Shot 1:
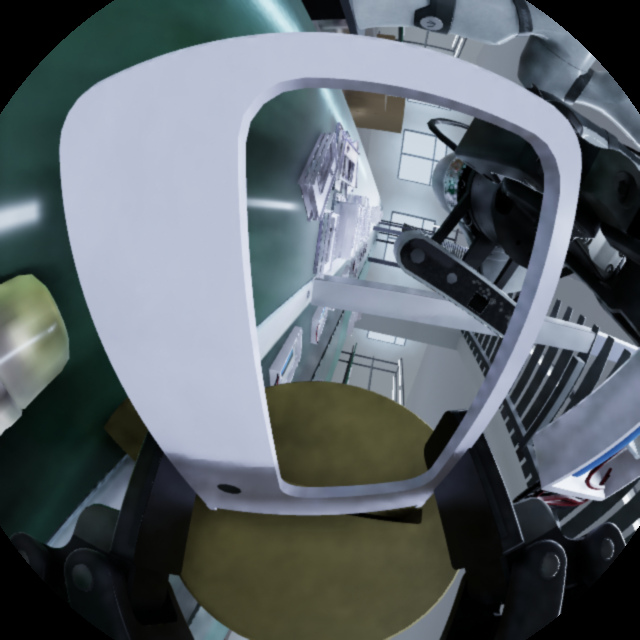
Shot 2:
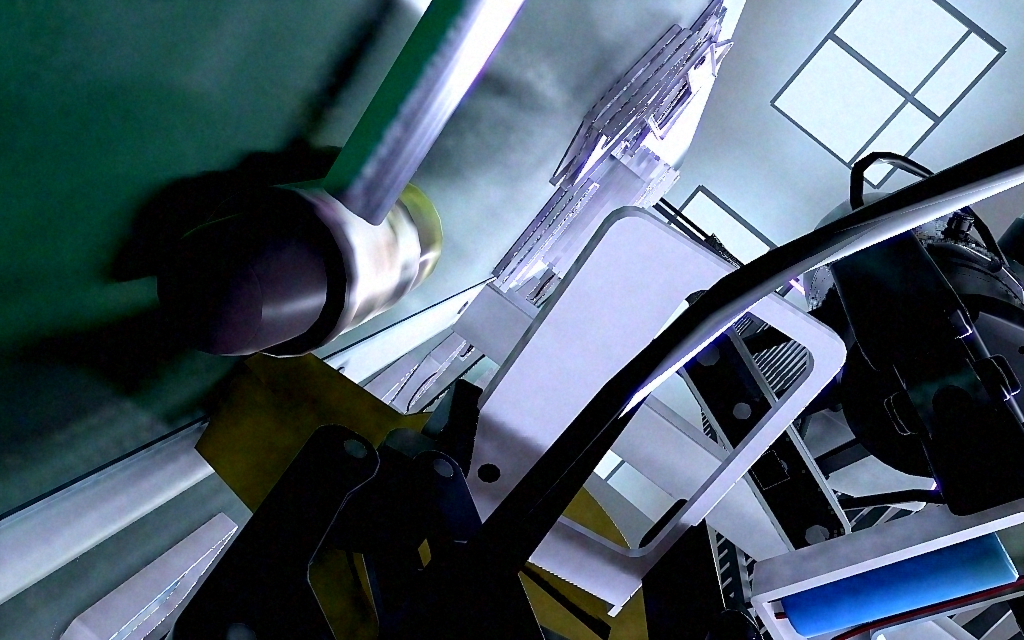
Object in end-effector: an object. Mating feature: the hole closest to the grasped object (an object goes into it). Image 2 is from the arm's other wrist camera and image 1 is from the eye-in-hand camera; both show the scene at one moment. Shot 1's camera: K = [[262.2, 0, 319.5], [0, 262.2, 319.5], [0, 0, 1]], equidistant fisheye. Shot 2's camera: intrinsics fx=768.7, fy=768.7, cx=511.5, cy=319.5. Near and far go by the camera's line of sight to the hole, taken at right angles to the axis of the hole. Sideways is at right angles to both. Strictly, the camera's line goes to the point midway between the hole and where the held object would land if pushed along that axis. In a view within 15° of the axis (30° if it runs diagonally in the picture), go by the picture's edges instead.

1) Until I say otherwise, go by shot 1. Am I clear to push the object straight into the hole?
Not yet. Swing the object's tail end 3° to the right and 5° toward the bottom of the picture, pivoting on its leading end. Roll it 16° clockwise, as seen from its tail end. Shift the object 2.3 mm to the right and 4.4 mm toward the top of the picture. Then slide it straight in.
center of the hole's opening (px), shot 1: (323, 499)
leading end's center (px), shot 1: (316, 510)
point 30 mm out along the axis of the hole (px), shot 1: (334, 466)
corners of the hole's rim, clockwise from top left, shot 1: (230, 461), (422, 506), (421, 524), (223, 476)
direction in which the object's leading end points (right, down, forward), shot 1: [-0.03, 0.86, 0.51]
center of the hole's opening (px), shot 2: (515, 556)
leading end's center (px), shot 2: (512, 559)
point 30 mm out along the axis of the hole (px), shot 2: (580, 491)
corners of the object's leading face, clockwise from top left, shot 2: (407, 498), (612, 603), (613, 617), (404, 510)
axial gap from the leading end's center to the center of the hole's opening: 2.5 mm
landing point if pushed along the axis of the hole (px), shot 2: (507, 564)
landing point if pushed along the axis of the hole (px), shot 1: (315, 512)
